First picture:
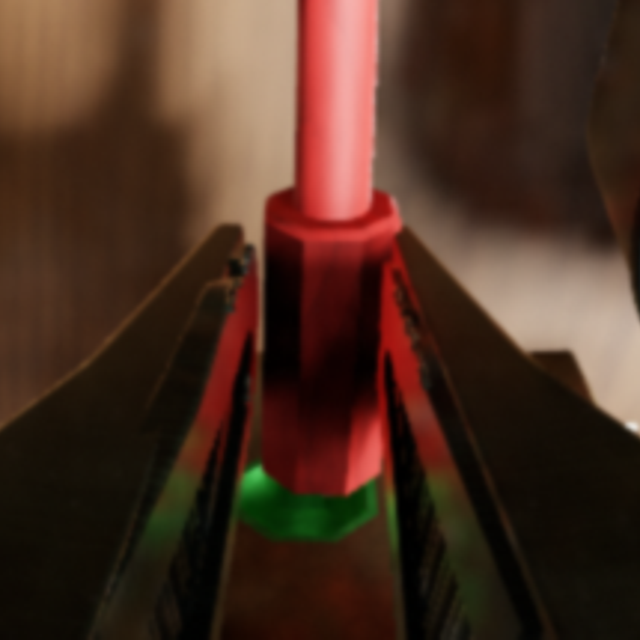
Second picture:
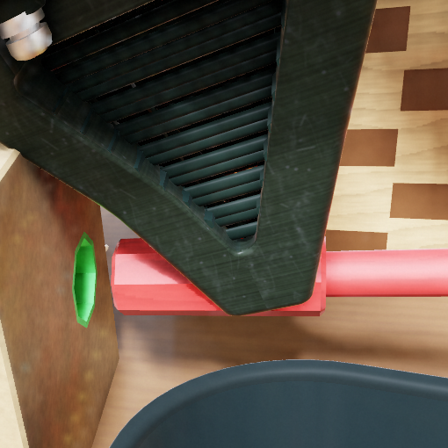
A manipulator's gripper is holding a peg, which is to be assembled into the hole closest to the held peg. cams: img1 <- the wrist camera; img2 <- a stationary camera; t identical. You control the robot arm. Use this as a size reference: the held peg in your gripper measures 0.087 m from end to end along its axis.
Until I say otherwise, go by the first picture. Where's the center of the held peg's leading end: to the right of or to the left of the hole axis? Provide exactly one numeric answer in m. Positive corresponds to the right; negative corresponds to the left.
0.0018

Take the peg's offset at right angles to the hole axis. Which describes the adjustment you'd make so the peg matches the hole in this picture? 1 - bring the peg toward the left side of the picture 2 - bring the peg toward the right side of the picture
1

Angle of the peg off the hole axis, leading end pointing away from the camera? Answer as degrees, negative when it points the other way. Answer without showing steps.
1

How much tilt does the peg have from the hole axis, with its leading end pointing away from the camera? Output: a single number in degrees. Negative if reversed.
1

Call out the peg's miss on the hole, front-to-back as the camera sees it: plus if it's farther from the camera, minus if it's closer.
-1.8 mm
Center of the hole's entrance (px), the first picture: (303, 493)
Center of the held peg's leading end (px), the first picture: (320, 462)
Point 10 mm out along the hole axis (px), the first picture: (307, 435)
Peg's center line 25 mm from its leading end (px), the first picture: (328, 293)
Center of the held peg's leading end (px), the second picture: (118, 277)
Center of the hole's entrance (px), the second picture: (85, 280)
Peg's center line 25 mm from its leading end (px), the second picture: (257, 275)
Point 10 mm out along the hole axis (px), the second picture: (135, 280)
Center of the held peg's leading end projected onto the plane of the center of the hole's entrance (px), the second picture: (82, 277)
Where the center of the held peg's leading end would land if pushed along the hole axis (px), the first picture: (317, 503)
